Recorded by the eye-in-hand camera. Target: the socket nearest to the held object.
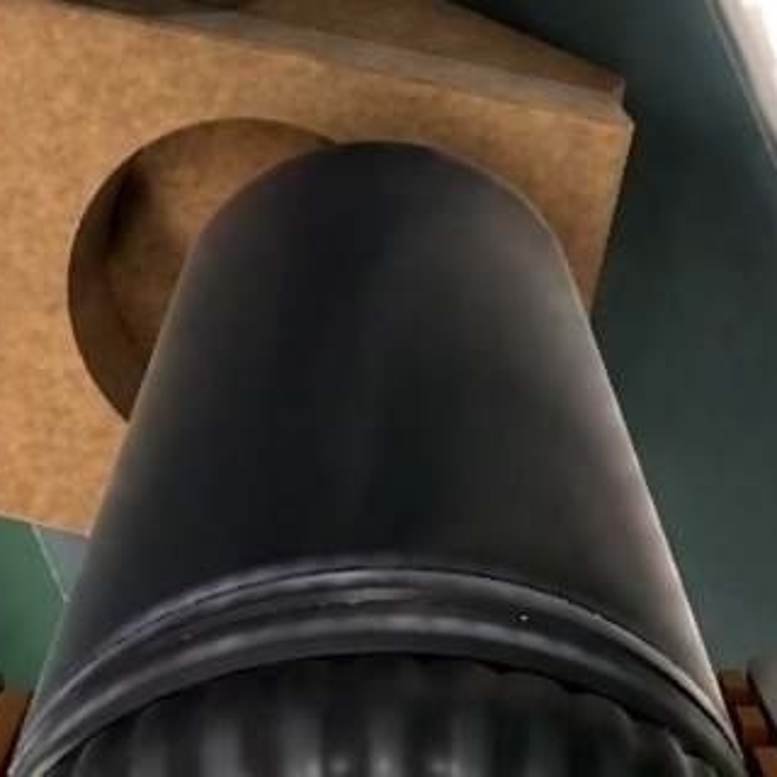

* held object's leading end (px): (376, 305)
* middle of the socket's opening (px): (248, 299)
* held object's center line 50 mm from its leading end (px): (377, 594)
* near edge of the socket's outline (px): (306, 128)
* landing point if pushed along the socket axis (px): (380, 282)
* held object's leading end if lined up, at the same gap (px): (236, 322)
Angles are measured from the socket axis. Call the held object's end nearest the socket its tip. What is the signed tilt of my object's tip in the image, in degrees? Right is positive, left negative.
-8°
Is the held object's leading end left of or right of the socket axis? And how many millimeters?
right, 19.7 mm
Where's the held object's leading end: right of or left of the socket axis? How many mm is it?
right, 19.7 mm
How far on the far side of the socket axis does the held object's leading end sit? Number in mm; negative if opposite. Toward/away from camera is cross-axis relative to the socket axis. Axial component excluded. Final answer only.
-10.5
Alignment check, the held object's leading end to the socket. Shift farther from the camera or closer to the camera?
farther
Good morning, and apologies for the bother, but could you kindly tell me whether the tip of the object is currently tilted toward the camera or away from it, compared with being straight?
Toward
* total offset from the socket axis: 22.3 mm
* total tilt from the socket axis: 13 degrees
